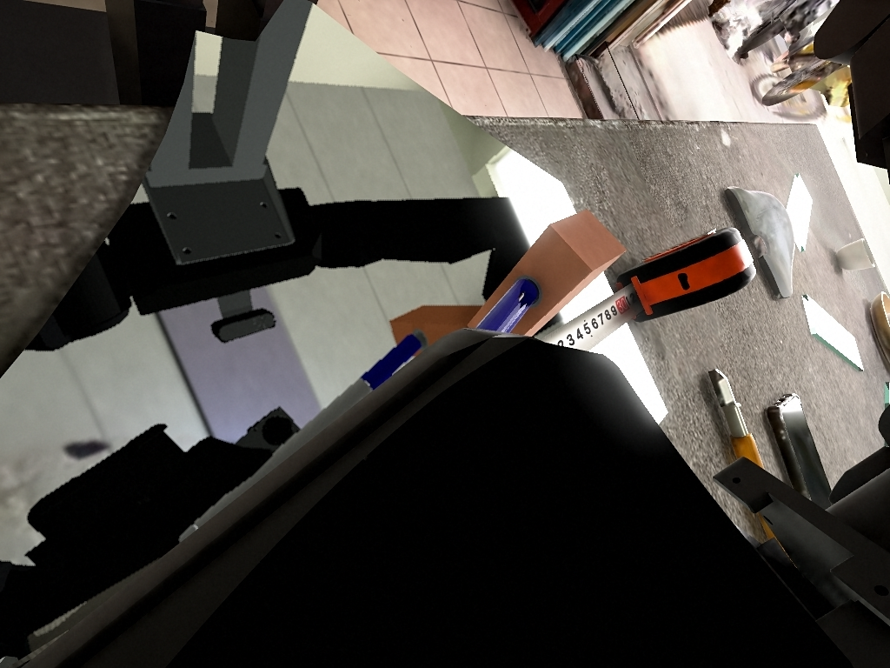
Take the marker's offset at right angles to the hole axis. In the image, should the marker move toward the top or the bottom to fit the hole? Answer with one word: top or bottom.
bottom
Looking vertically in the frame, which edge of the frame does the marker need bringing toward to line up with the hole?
The bottom edge
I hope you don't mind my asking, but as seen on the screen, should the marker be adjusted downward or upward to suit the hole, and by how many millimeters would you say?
Downward, 0.7 mm
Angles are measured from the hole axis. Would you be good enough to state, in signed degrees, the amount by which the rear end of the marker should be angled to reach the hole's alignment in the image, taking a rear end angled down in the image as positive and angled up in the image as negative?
-13°
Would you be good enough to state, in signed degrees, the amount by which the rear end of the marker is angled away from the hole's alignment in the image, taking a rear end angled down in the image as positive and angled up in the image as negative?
+13°
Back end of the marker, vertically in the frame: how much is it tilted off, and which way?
13°, down
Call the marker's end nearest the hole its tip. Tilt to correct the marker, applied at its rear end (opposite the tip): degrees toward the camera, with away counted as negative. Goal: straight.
-5°
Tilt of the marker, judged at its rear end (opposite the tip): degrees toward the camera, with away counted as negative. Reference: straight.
5°
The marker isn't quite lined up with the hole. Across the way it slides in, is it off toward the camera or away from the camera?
toward
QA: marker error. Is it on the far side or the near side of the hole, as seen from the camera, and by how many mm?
Near side, 1.5 mm
